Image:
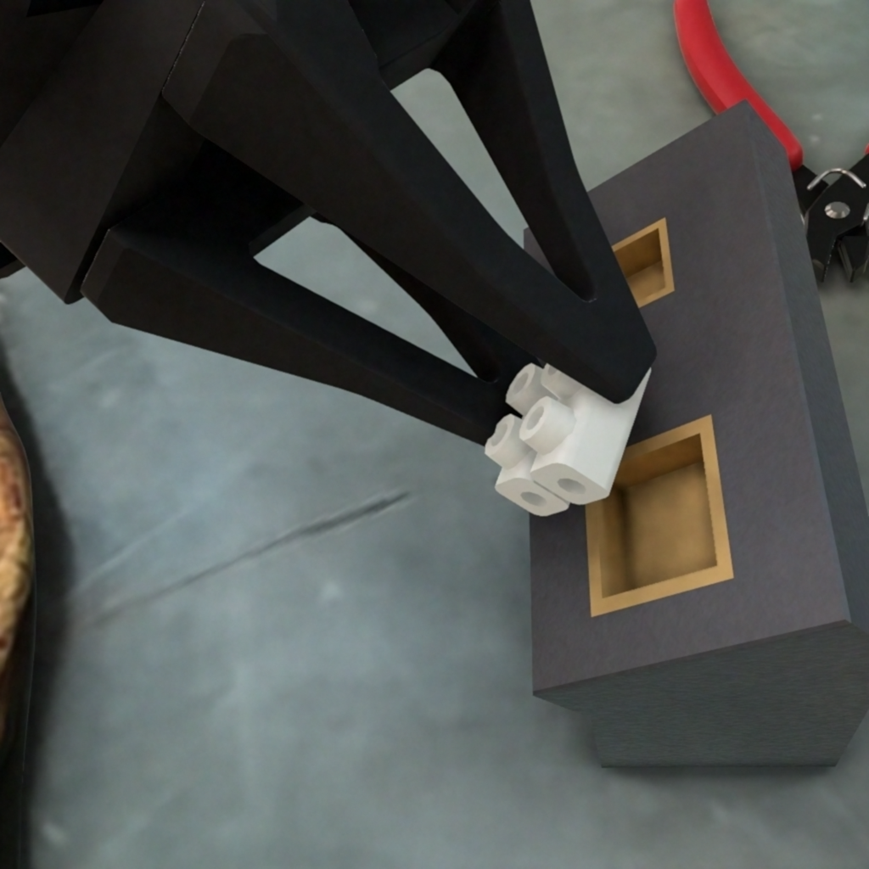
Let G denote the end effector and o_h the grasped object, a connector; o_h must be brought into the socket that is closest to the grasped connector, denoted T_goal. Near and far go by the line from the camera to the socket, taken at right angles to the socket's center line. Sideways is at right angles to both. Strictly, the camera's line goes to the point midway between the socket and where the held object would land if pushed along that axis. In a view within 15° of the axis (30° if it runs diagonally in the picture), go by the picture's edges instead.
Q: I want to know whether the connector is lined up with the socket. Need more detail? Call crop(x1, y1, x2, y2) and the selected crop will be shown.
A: crop(400, 330, 780, 710)
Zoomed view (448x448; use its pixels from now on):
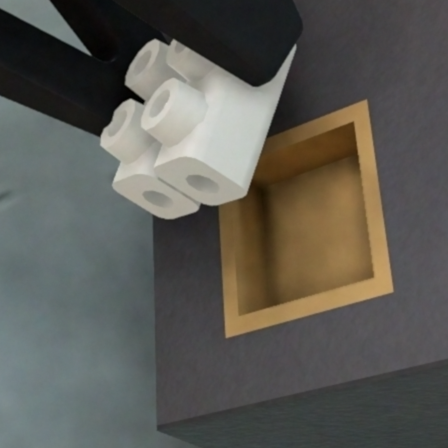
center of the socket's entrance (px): [296, 218]

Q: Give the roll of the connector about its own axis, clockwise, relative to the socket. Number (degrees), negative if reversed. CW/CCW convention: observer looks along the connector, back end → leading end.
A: +16

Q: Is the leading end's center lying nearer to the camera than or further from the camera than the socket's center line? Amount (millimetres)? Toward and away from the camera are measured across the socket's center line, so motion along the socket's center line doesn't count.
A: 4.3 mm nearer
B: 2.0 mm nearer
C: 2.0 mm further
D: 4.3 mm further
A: D

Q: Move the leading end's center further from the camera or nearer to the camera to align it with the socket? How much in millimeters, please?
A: nearer, 4.3 mm
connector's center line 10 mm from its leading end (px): [176, 99]
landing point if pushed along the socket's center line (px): [295, 178]

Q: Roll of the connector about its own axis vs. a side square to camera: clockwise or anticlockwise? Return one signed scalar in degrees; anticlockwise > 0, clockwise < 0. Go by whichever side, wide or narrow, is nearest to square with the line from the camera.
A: +31
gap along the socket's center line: 16.2 mm

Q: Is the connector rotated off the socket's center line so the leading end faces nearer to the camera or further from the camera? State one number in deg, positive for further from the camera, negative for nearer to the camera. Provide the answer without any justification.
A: -21

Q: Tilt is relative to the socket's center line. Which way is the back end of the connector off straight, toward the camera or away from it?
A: Away from the camera, by 21°.
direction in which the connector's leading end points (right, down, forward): [0.81, 0.51, 0.29]

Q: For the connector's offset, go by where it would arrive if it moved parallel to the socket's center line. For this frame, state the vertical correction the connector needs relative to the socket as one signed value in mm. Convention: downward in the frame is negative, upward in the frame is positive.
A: -4.8 mm

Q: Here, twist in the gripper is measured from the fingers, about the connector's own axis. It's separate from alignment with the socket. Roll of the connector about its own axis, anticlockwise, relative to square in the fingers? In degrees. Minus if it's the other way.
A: -15
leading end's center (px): [232, 135]
